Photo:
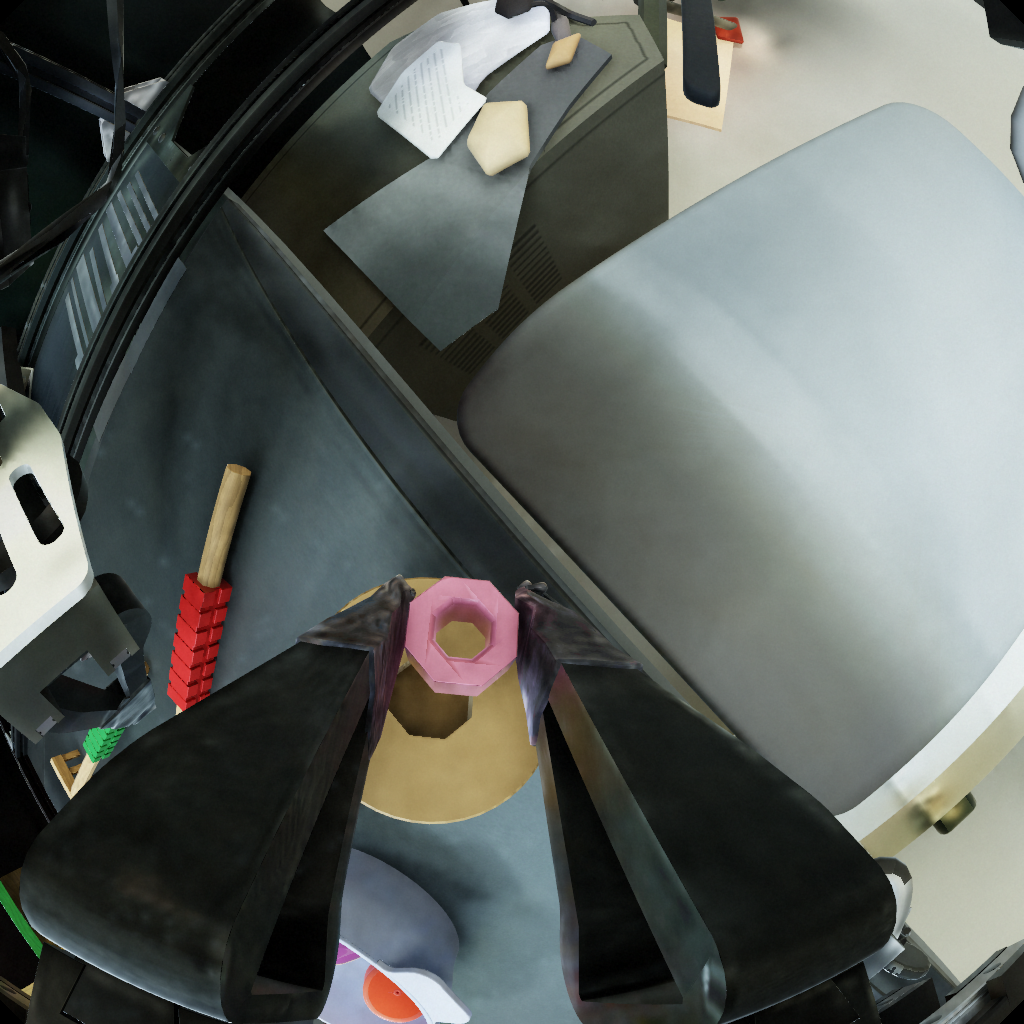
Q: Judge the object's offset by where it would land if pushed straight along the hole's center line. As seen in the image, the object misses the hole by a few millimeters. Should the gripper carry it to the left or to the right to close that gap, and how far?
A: To the left, 3.7 mm
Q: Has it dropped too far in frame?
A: No
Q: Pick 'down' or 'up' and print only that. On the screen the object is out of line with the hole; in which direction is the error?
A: up
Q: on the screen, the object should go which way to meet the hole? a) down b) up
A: a
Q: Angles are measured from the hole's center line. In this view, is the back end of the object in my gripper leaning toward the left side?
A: Yes
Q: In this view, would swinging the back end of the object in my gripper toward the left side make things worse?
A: Yes
